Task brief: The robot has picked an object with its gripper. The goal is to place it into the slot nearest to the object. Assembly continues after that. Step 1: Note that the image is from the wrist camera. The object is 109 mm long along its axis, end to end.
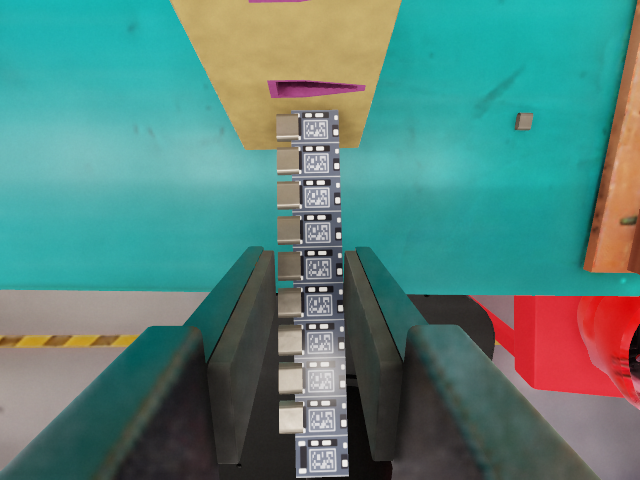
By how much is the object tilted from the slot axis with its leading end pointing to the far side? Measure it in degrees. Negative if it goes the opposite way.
-4
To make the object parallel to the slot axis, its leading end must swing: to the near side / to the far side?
far side
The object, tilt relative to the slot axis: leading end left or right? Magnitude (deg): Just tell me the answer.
0°
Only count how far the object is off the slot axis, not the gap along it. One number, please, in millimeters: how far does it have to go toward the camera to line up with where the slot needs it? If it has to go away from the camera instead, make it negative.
+9.7 mm
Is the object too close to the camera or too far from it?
Too far
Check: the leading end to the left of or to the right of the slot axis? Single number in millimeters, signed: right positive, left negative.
-3.1
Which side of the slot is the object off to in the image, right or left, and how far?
Left, 3.1 mm
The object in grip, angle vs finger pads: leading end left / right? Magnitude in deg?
left, 2°
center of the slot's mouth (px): (317, 88)
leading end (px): (307, 110)
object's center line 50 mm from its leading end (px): (312, 268)
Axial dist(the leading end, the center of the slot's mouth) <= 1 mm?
yes
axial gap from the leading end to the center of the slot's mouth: 0.6 mm
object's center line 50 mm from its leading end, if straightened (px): (311, 268)
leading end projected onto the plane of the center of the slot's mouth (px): (307, 109)
